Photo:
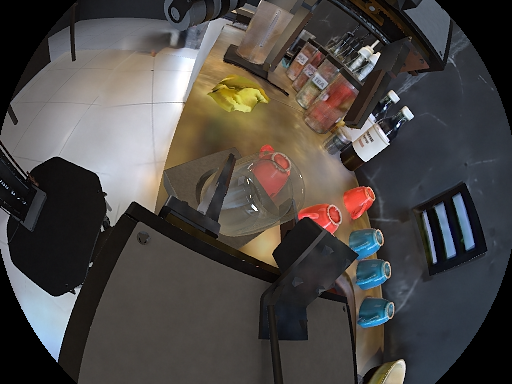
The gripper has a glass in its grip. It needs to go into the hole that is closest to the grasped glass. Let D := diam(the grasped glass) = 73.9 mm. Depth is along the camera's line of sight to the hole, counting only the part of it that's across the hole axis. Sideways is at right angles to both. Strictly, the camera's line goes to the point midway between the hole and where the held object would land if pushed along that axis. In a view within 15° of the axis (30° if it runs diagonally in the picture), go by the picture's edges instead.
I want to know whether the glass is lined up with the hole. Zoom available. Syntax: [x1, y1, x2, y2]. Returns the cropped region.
[150, 100, 320, 270]
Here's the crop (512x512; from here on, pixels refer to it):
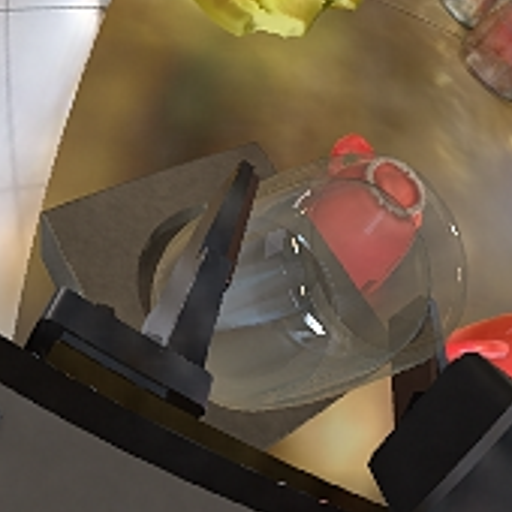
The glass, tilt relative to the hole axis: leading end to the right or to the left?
left
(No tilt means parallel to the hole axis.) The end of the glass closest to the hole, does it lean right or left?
It leans left.
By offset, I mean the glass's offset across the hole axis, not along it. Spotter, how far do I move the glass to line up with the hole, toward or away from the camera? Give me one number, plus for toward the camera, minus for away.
-10.6 mm
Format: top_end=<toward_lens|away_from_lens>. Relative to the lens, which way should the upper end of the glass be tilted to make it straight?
top_end=away_from_lens
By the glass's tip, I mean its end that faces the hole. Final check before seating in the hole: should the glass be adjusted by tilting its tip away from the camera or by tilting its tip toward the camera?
It should be adjusted by tilting its tip 8° toward the camera.
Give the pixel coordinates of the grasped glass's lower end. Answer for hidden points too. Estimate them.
(250, 307)
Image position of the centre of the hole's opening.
(232, 285)
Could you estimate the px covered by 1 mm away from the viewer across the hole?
2.2
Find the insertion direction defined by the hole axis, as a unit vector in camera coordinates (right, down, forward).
[-0.43, 0.44, 0.79]
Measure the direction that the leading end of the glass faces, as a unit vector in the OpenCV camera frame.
[-0.54, 0.21, 0.82]
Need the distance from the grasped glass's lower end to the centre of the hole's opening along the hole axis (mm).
12.6 mm
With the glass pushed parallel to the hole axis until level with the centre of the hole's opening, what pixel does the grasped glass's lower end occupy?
(239, 320)
